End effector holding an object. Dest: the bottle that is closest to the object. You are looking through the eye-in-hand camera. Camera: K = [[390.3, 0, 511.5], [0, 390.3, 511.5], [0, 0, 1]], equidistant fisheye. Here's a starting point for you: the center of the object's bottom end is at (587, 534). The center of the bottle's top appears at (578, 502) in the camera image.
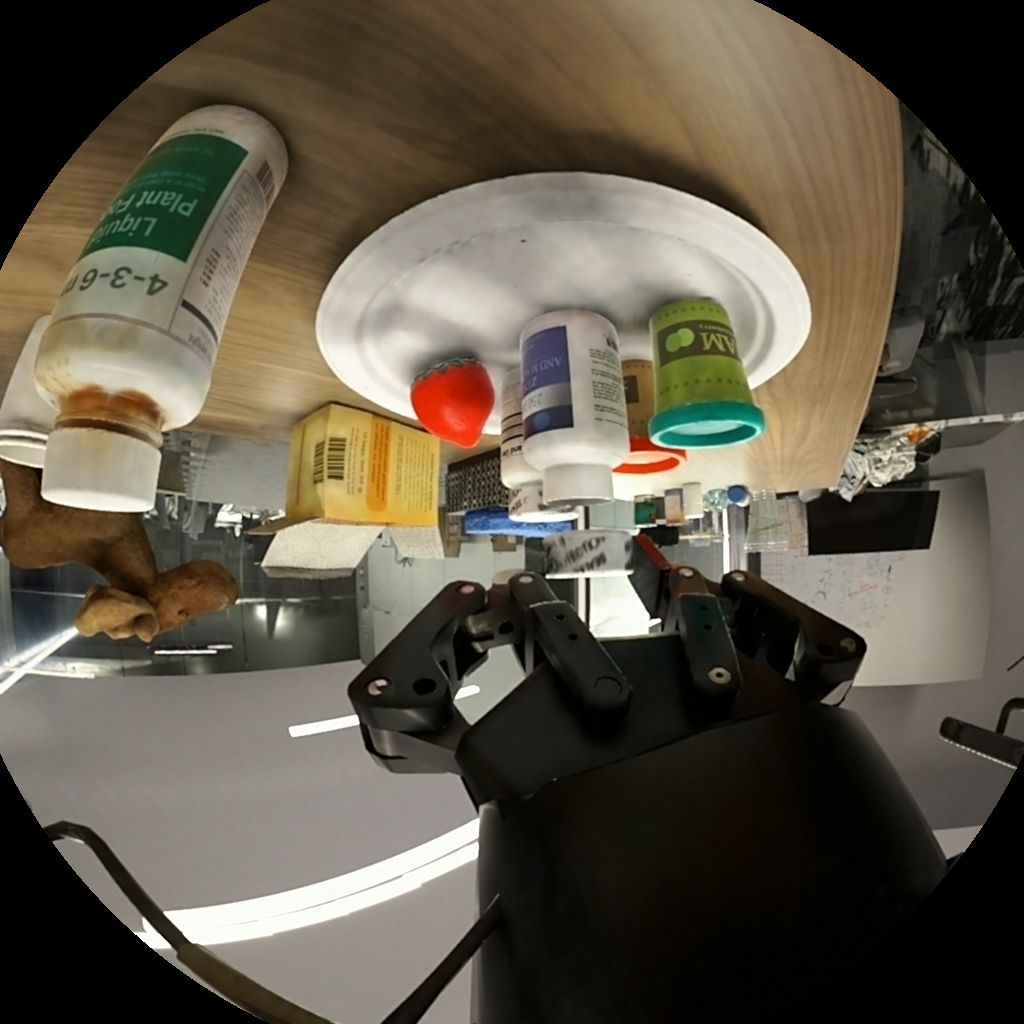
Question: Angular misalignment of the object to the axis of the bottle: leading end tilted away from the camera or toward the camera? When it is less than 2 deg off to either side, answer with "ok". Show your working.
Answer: If it were straight, the object would be seen about 88° from end-on
It's seen about 83° from end-on
Its tail end leans 88 - 83 = 5° toward the camera, so its leading end points away from the camera
=> away
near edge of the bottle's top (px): (578, 497)
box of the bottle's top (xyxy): [543, 497, 614, 506]
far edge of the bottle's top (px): (579, 506)
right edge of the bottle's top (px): (615, 501)
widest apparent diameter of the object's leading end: 87 px
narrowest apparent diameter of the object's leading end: 10 px
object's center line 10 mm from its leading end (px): (588, 558)
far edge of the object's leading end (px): (586, 539)
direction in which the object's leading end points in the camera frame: [-0.02, -0.98, 0.18]
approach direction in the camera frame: [-0.01, -1.00, 0.10]
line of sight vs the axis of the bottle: 83 deg
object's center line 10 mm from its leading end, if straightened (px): (587, 558)
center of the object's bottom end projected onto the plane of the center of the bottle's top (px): (586, 503)
